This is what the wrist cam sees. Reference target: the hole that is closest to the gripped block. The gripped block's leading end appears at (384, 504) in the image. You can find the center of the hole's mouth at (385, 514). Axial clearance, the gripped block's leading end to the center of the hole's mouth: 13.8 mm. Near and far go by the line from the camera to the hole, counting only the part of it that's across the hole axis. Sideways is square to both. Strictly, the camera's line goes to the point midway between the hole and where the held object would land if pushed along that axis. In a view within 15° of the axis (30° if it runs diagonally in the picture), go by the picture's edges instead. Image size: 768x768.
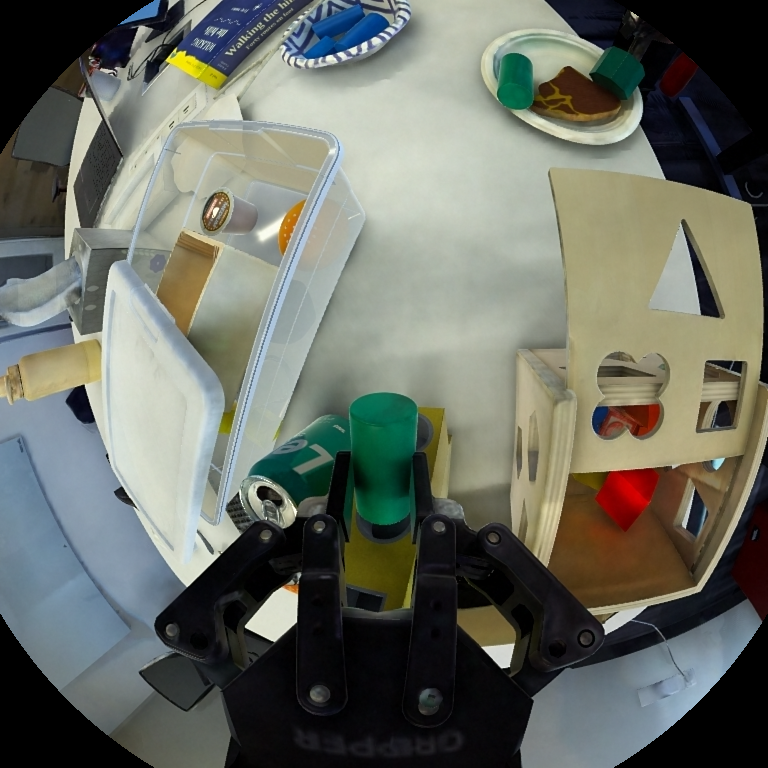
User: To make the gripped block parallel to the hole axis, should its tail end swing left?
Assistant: yes

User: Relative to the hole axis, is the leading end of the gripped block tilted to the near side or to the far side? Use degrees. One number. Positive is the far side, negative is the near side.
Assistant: -14
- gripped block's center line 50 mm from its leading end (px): (383, 425)
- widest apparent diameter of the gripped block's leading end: 56 px
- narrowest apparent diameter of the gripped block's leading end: 39 px
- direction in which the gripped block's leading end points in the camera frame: [0.01, 0.91, 0.41]
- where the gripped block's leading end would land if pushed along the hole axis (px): (389, 513)
